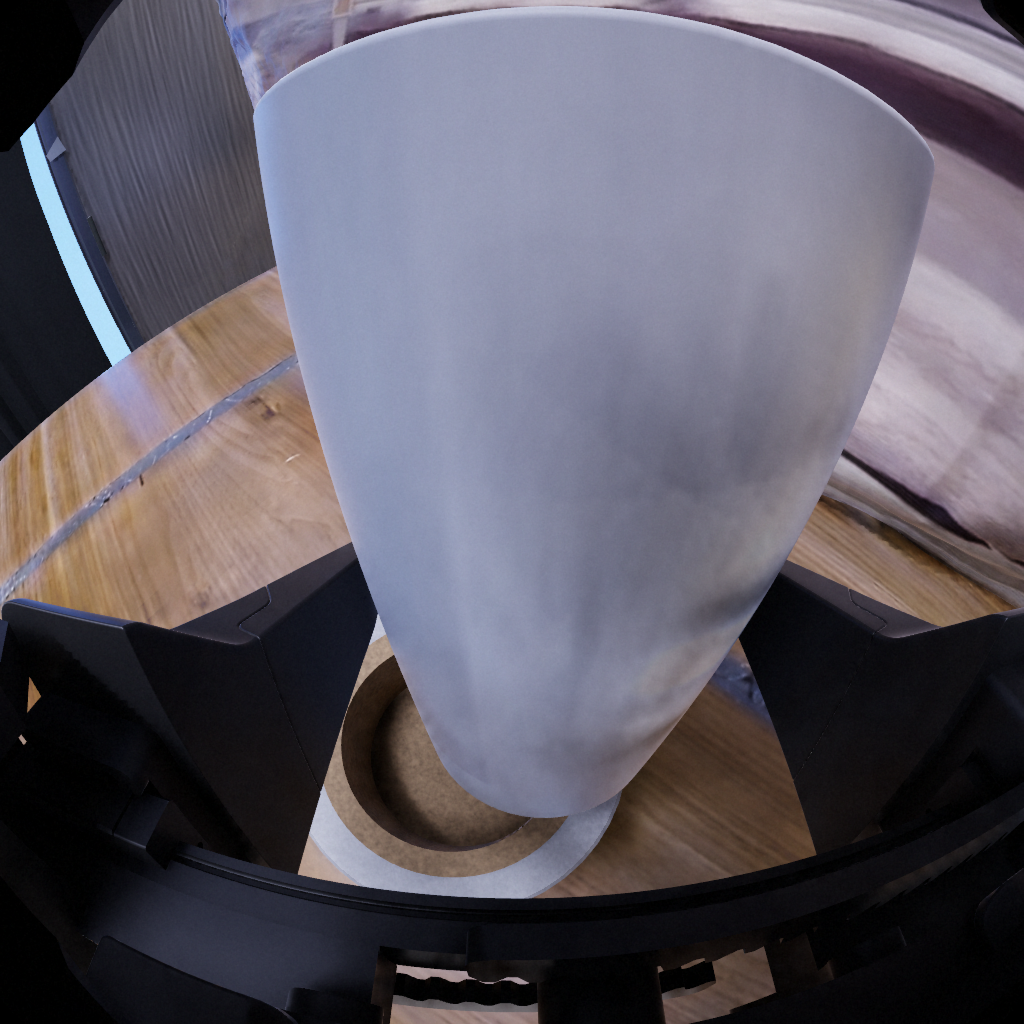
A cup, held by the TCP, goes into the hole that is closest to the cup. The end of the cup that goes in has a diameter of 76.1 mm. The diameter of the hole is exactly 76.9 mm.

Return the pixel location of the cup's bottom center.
(542, 714)
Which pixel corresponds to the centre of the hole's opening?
(448, 741)
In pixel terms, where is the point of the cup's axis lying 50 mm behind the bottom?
(555, 614)
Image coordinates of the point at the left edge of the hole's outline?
(341, 734)
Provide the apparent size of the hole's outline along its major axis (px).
221 px
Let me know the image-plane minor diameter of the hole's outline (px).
211 px
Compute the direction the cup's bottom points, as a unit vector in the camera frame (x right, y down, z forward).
[-0.01, 0.79, 0.61]
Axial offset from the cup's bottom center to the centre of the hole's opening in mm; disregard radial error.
Unclear from nearly end-on: probably 2 to 20 mm. A look from the side would settle it.
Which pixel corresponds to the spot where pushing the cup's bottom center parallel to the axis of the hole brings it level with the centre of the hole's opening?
(541, 721)
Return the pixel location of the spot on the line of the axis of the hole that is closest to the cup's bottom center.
(443, 735)
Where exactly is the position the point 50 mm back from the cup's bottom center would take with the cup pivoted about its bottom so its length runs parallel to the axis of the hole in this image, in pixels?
(550, 667)
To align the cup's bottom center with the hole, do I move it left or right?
Left
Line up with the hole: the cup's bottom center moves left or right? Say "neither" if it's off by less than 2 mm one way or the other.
Left
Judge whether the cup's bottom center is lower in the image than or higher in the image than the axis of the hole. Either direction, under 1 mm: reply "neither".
Higher
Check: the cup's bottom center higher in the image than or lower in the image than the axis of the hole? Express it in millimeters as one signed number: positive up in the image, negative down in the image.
7.6
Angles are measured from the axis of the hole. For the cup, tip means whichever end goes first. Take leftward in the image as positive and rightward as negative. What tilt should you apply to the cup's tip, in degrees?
-2°
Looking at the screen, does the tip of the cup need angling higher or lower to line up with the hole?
Higher
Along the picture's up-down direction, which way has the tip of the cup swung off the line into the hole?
Downward
